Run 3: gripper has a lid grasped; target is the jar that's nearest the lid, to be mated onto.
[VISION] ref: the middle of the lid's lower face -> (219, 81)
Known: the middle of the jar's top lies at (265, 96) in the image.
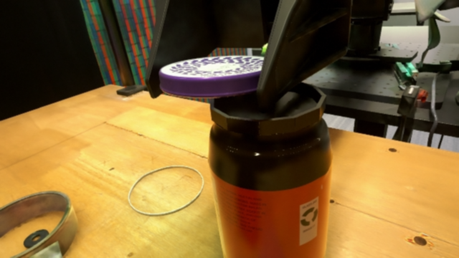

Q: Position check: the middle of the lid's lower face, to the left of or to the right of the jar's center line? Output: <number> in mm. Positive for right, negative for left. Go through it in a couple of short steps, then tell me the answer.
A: Leading end at (219, 81), jar at (265, 96)
Gap along the axis ≈ 6.5 mm
Pushed straight on, it lands at (221, 91)
Its miss has a component of 43.6 px left
Scale that way ≈ 1.81 px/mm
Offset = 43.6 / 1.81 = 24.1 mm
Answer: -24.1
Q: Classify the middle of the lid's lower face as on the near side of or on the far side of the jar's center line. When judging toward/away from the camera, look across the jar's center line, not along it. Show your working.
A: Leading end at (219, 81), jar at (265, 96)
Gap along the axis ≈ 6.5 mm
Pushed straight on, it lands at (221, 91)
Its miss has a component of 8.3 px to the far side
Scale that way ≈ 0.62 px/mm
Offset = 8.3 / 0.62 = 13.4 mm
Answer: Far side
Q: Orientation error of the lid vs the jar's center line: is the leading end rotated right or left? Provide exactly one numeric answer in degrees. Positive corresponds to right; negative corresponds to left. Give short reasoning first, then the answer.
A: Leading end at (219, 81)
10 mm back along its center line: (218, 63)
If it were straight, that would be at (217, 63)
The difference has a component of 0.7 px right
At about 1.81 px/mm, that's 0.7 / 1.81 = 0.4 mm
Its top leans asin(0.4 / 10) = 2° that way, so its leading end points left
Answer: -2
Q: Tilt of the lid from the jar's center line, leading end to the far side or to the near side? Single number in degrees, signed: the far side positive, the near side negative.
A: -4
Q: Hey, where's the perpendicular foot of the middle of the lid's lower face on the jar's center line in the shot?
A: (264, 84)
